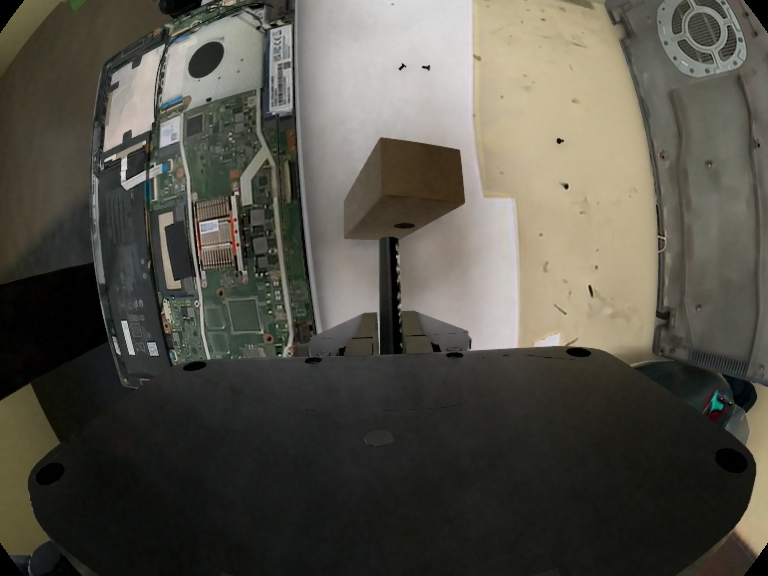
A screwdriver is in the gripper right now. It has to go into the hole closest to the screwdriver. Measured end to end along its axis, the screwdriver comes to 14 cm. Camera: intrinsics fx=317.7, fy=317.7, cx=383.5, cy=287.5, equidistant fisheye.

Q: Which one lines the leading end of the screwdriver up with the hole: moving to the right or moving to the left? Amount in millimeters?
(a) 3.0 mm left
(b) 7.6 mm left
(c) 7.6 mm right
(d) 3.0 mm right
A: c
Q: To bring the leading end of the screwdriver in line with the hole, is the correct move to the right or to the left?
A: right
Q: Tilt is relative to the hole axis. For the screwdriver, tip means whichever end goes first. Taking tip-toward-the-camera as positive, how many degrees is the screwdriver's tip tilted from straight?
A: -4.9 degrees
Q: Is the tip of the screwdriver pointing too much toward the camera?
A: No
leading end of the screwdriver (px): [388, 239]
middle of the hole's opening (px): [404, 225]
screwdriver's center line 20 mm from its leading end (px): [390, 282]
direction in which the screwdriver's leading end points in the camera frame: [-0.03, -0.99, 0.13]
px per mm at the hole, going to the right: 2.1
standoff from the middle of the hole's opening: 6.8 mm
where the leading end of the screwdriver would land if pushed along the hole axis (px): [388, 225]
